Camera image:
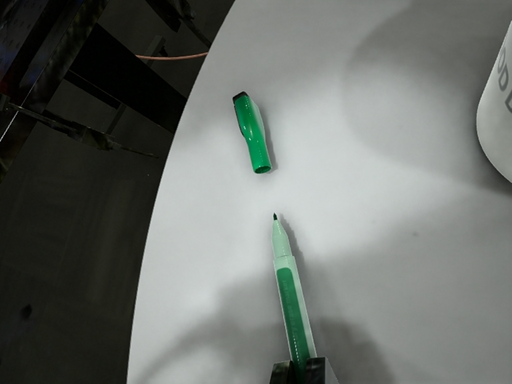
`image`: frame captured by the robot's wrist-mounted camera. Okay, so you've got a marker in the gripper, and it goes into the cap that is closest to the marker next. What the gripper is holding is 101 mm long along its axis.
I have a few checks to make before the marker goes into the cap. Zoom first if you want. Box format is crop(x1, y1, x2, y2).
crop(170, 120, 320, 270)
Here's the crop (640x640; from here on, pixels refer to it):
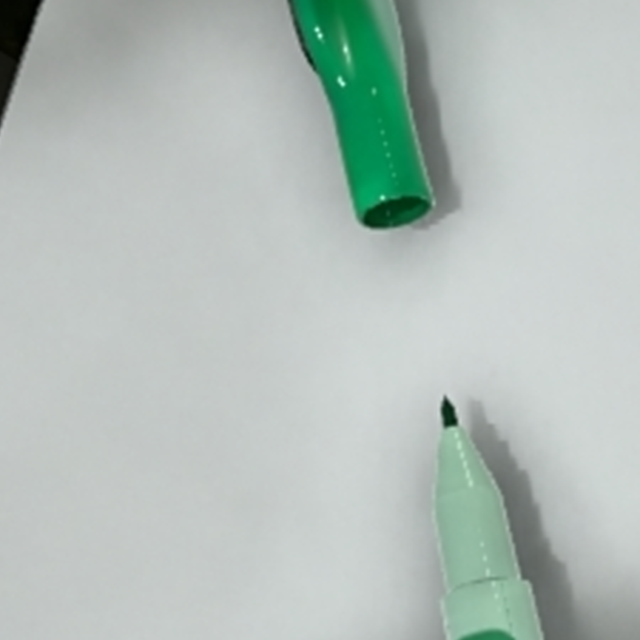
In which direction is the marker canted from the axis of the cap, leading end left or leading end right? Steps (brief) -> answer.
Leading end at (444, 393)
20 mm back along its center line: (476, 550)
If it were straight, that would be at (486, 554)
The difference has a component of 8.3 px left
At about 8.6 px/mm, that's 8.3 / 8.6 = 1.0 mm
Its rear end leans asin(1.0 / 20) = 3° that way, so its leading end points right
Answer: Right
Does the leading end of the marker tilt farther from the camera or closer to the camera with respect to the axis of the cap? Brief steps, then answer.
If it were straight, the marker would be seen about 76° from end-on
It's seen about 66° from end-on
Its rear end leans 76 - 66 = 10° closer to the camera, so its leading end points farther from the camera
Answer: Farther
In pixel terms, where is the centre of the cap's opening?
(395, 212)
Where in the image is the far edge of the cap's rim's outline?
(399, 225)
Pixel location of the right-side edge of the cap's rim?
(429, 203)
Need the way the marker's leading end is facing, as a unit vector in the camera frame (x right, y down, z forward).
[-0.15, -0.86, 0.49]
